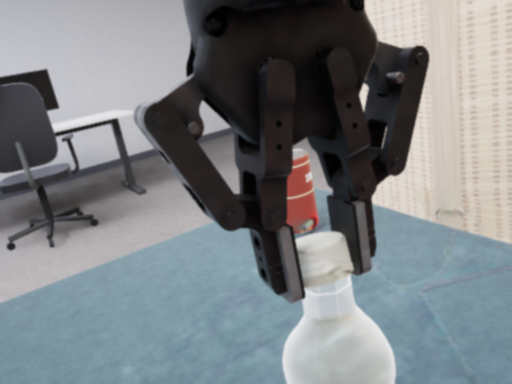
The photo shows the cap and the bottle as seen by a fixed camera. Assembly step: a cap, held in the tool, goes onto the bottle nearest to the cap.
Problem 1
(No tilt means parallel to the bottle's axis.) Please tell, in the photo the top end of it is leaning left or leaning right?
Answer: left
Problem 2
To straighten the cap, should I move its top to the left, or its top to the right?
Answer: Top to the right
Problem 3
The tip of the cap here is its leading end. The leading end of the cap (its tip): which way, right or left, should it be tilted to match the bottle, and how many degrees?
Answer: Left, 4.3°
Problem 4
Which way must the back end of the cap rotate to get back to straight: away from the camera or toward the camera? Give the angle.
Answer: Toward the camera, 9.6°
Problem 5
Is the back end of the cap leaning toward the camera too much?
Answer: No
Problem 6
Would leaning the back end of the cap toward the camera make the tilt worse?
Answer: No
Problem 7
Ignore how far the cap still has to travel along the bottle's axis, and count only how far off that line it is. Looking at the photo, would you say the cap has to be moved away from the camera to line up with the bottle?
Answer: No
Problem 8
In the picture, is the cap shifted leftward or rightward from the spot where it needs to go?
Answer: It's shifted leftward.
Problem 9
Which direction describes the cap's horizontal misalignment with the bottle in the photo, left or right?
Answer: Left
